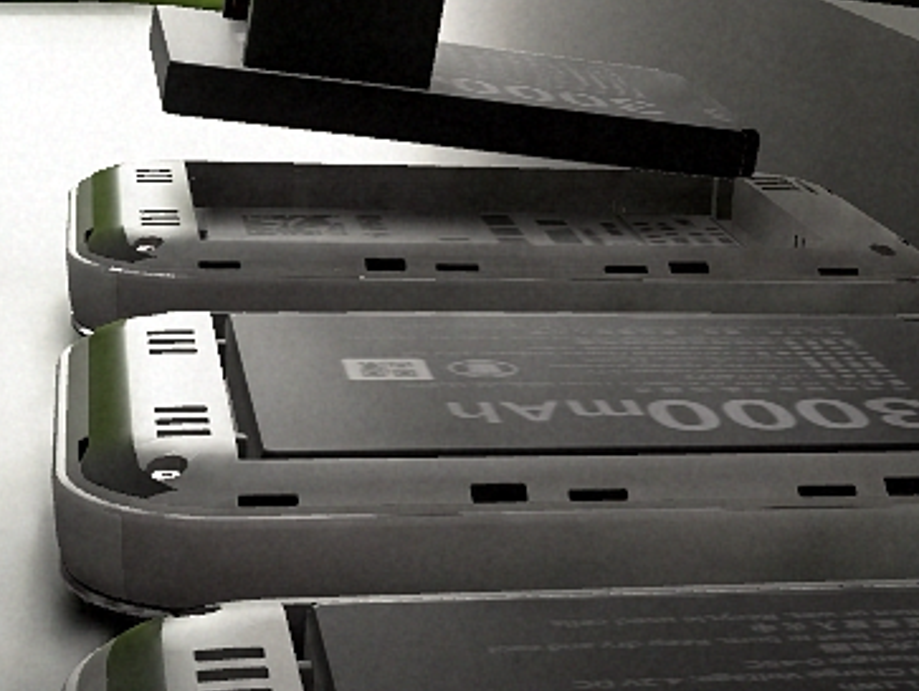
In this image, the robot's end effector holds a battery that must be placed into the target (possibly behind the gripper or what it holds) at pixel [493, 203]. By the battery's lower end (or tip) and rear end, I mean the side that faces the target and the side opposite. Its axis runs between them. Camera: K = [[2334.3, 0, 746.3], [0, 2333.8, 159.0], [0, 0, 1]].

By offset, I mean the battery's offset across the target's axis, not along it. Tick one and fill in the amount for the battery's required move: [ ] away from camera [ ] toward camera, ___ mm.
Toward camera, 10.6 mm
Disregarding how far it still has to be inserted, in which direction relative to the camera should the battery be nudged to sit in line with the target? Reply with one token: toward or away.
toward
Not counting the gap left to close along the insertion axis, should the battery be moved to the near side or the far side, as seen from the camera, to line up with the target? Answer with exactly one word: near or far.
near
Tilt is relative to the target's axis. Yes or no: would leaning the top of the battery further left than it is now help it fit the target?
yes
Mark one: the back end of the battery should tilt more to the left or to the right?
left
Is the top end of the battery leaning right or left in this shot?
Right.
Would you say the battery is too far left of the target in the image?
Yes
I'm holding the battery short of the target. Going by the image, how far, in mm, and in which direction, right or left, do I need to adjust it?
7.4 mm, right
